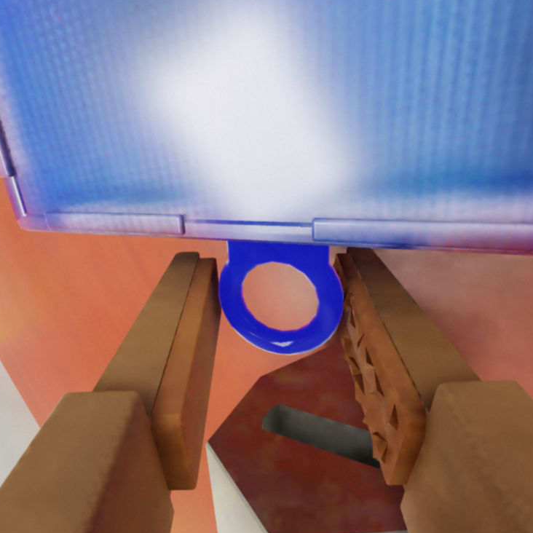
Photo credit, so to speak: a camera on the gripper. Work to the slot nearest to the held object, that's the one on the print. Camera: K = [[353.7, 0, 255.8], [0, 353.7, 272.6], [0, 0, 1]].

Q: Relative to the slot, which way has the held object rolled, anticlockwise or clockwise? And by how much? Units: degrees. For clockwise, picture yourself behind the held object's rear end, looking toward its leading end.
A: anticlockwise, 9.3°
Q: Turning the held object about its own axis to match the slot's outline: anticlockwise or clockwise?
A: clockwise
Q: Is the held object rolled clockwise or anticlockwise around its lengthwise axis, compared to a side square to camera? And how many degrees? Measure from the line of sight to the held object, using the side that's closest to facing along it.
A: clockwise, 15.9°
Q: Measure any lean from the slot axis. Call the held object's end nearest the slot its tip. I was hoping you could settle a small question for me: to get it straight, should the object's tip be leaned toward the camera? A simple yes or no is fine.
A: Yes
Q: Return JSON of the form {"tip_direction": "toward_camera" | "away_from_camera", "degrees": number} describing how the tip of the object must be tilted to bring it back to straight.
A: {"tip_direction": "toward_camera", "degrees": 3.1}
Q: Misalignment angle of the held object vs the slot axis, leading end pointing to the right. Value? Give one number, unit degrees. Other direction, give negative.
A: -0.9
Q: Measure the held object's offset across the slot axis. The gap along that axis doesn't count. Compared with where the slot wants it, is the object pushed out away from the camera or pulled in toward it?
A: Pulled in
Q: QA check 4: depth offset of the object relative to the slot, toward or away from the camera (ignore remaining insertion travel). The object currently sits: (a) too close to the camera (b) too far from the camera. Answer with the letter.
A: a
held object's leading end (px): (280, 351)
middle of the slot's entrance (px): (322, 432)
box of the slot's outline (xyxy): [262, 404, 389, 468]
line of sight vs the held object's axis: 55.0°
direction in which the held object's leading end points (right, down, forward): [0.05, 0.92, 0.38]
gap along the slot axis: 0.0219 m
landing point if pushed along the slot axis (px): (284, 449)
